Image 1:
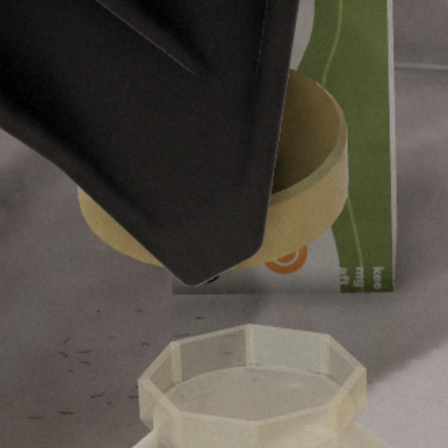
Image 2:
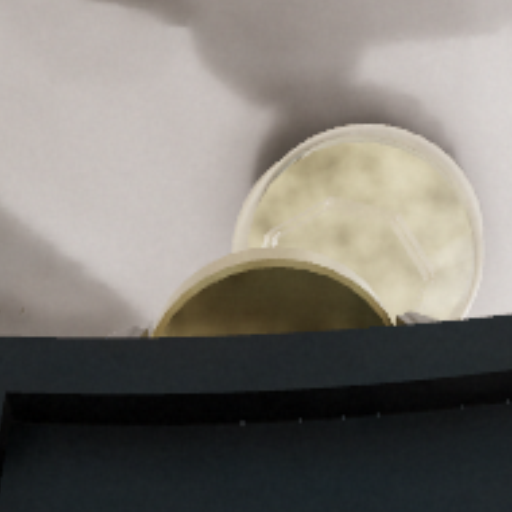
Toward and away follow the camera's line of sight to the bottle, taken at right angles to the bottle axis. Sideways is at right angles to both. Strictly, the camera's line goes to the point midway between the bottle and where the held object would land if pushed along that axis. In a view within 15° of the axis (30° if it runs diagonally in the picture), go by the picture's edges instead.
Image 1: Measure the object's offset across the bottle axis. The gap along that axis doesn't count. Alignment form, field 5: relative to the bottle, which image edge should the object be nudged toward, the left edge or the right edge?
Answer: Right edge

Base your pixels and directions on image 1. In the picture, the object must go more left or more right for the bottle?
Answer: More right

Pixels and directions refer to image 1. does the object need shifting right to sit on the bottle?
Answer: yes

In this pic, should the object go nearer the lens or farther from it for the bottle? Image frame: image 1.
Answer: Nearer

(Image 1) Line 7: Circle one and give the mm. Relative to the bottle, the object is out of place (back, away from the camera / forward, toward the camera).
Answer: Back, away from the camera, 8 mm

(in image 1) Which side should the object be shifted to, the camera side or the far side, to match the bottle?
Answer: The camera side, 8 mm.

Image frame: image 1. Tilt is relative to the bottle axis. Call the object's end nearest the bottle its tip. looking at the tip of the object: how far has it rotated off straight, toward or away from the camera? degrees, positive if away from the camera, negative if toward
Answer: +12°
